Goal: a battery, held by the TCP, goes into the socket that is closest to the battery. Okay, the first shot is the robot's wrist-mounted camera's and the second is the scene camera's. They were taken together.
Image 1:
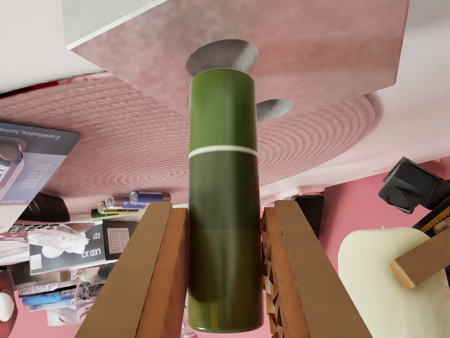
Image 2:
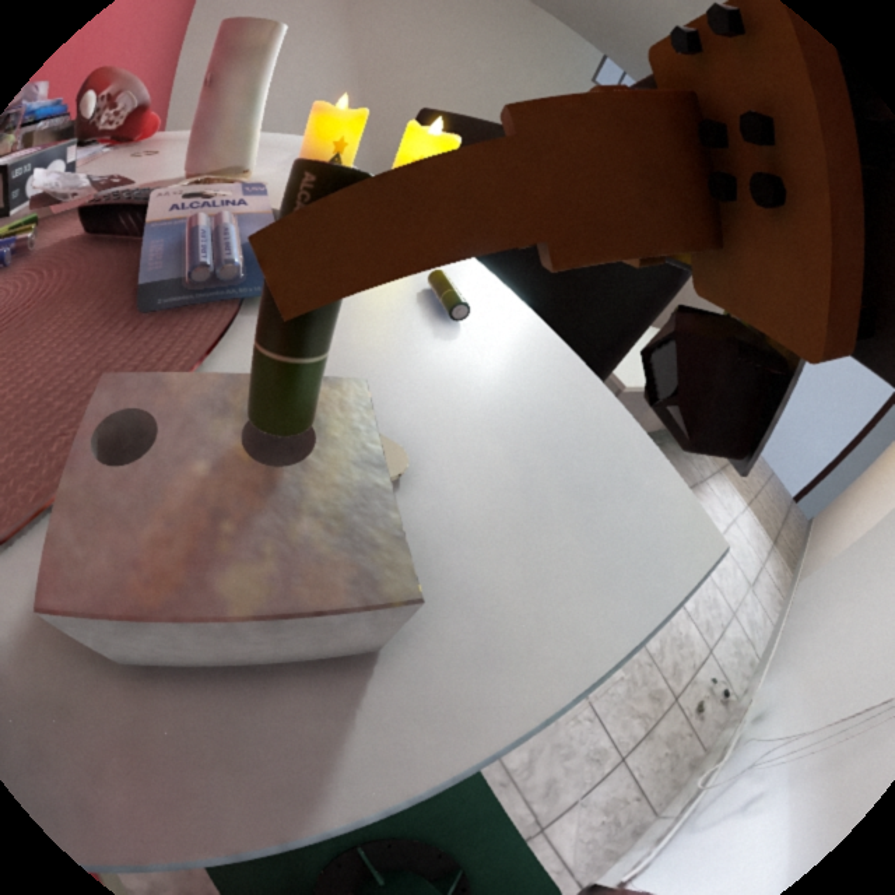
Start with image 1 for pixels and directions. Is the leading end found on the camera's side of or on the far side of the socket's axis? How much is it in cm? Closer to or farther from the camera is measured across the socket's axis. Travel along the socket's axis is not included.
0.0 cm
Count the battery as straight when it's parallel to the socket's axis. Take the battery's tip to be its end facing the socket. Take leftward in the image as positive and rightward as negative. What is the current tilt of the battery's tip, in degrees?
-9°
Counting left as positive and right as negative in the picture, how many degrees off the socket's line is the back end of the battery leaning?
9°
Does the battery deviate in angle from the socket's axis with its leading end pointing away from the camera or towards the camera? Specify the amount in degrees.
away, 1°
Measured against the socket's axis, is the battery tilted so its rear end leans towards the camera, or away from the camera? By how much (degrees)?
towards, 1°
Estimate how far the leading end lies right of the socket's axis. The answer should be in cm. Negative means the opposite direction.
-0.1
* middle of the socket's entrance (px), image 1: (222, 62)
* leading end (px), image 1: (222, 77)
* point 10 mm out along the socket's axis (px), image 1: (230, 103)
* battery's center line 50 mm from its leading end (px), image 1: (225, 325)
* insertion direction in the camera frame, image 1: [-0.18, -0.96, 0.23]
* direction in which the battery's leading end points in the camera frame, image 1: [-0.01, -0.97, 0.24]
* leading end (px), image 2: (280, 421)
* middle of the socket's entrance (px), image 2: (278, 436)
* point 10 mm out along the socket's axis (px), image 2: (280, 401)
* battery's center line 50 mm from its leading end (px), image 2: (338, 166)
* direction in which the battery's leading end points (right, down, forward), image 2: [-0.35, 0.76, 0.55]
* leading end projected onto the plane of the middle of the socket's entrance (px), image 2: (279, 434)
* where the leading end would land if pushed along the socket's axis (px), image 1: (219, 62)
